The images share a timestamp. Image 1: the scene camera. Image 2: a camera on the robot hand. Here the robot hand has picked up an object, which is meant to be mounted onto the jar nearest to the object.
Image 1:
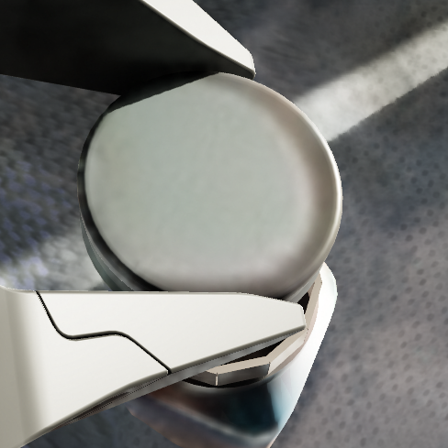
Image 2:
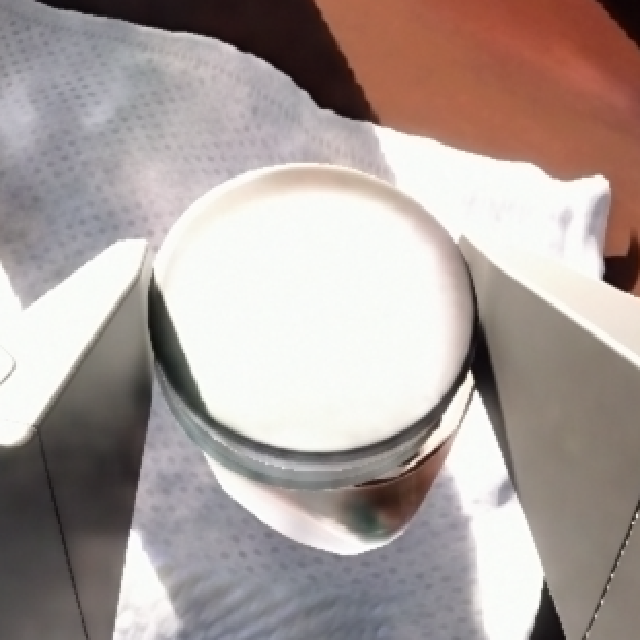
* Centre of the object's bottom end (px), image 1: (209, 217)
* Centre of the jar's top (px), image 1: (222, 276)
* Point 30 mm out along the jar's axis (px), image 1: (224, 203)
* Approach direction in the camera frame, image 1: [-0.19, 0.27, 0.94]
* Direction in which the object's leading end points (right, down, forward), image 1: [-0.27, 0.25, 0.93]
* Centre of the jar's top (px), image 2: (358, 351)
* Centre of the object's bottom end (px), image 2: (308, 340)
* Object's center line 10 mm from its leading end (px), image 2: (314, 307)
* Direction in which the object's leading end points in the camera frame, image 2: [-0.01, 0.47, 0.88]
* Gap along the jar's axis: 8.3 mm
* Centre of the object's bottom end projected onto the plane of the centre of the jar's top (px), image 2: (304, 360)
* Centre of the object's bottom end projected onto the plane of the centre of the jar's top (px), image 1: (209, 236)

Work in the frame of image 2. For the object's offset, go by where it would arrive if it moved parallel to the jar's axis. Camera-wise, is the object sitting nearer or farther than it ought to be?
nearer

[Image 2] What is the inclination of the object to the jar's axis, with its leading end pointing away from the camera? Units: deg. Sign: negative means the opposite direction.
-5

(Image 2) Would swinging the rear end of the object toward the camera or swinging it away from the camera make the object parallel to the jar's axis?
Toward
